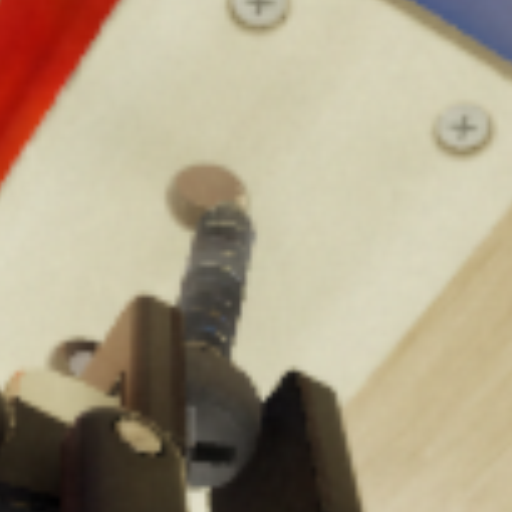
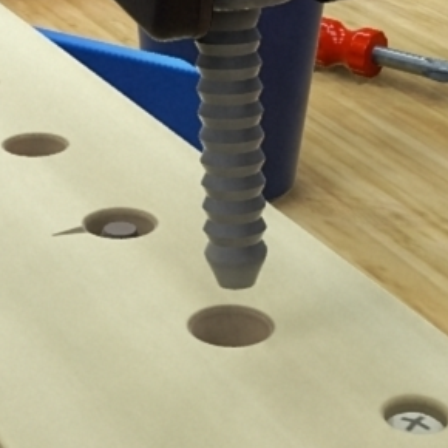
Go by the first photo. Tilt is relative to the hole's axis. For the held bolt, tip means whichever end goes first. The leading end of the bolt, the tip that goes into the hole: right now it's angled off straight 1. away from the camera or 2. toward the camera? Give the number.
2
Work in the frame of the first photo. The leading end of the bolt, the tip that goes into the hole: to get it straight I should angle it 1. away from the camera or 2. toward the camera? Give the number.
1
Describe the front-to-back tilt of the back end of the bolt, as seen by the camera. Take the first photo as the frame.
Leaning away from the camera
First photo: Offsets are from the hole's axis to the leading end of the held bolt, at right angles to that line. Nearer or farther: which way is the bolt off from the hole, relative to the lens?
Nearer
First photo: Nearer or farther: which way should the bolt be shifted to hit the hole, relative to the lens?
Farther
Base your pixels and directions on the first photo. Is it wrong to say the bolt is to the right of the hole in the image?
No
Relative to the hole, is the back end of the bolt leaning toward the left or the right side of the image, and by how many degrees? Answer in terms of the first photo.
Toward the left side, 2.5 degrees
